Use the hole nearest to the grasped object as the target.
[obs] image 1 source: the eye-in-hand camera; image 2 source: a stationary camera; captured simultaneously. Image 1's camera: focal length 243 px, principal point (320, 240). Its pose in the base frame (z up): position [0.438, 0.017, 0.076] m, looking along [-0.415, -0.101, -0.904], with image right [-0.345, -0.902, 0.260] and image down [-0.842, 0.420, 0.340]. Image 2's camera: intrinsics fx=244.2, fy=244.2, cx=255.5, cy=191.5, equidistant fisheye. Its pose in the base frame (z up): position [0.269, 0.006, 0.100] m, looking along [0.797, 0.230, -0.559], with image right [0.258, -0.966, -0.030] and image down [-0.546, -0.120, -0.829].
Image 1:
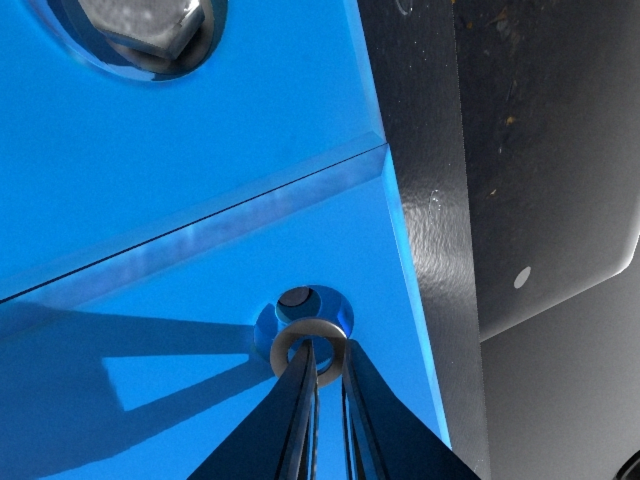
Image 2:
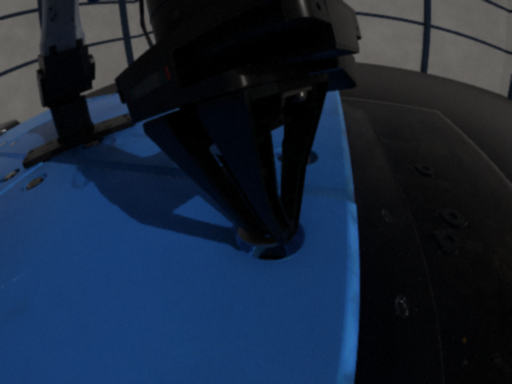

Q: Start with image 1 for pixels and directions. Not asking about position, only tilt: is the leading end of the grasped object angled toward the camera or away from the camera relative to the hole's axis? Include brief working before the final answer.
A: If it were straight, the grasped object would be seen about 47° from end-on
It's seen about 37° from end-on
Its tail end leans 47 - 37 = 10° toward the camera, so its leading end points away from the camera
=> away

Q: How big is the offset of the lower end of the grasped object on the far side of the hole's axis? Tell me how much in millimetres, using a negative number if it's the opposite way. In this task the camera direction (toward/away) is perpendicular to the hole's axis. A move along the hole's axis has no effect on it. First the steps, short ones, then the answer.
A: Image 1: leading end at (310, 351), hole at (306, 330)
Image 2: leading end at (265, 232), hole at (270, 233)
Let g be the gap along the axis, d the offset away from image 1's camera, and s the offset to the right in image 1
s ≈ -0.9 mm
In image 1 it looks 7.9 mm out along the axis: 0.67 g + 0.74 d = 7.9
In image 2 it looks 0.6 mm out along the axis: 0.72 g - 0.65 d - 0.25 s = 0.6
Solving: g = 5.6 mm, d = 5.6 mm
=> 5.6

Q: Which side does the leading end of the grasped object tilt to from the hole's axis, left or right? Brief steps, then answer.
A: Leading end at (310, 351)
10 mm back along its center line: (312, 370)
If it were straight, that would be at (316, 373)
The difference has a component of 3.2 px left
At about 2.97 px/mm, that's 3.2 / 2.97 = 1.1 mm
Its tail end leans asin(1.1 / 10) = 6° that way, so its leading end points right
=> right
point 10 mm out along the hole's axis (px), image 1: (312, 349)
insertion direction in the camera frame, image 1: [-0.26, -0.34, 0.90]
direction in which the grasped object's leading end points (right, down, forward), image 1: [-0.11, -0.20, 0.97]
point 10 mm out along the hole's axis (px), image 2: (270, 220)
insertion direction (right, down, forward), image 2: [0.03, 0.83, 0.56]
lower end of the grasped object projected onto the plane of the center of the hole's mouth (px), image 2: (265, 239)
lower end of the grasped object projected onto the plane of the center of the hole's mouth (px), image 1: (307, 341)
